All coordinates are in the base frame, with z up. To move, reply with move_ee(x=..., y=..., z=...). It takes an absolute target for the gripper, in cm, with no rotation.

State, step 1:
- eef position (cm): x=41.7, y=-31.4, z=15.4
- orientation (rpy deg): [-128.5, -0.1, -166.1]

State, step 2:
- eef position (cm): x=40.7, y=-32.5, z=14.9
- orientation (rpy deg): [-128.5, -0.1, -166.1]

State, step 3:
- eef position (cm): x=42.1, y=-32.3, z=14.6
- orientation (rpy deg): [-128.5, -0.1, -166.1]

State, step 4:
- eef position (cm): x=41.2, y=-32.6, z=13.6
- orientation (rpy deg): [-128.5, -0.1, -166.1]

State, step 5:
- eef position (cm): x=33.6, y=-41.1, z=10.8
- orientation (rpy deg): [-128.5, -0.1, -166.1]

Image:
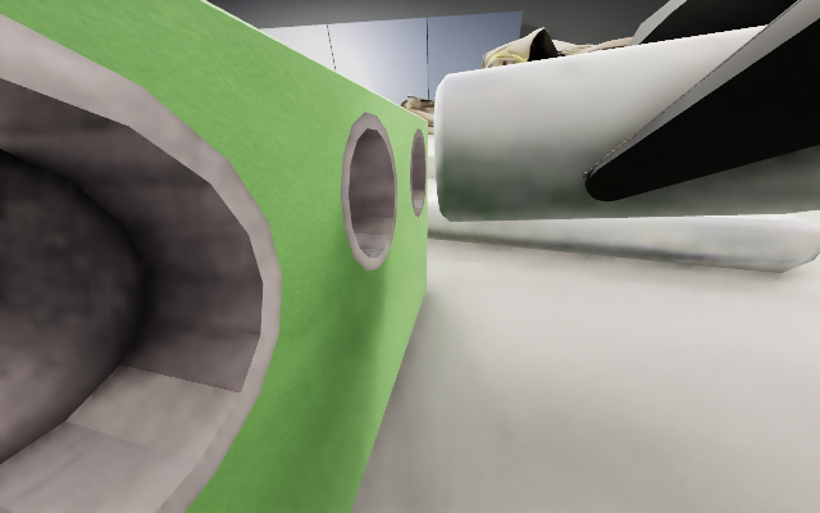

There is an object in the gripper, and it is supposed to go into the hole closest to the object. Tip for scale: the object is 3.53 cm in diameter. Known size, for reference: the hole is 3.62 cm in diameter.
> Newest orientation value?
[-128.5, -0.1, -166.1]

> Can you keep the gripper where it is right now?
move_ee(x=33.6, y=-41.1, z=10.8)
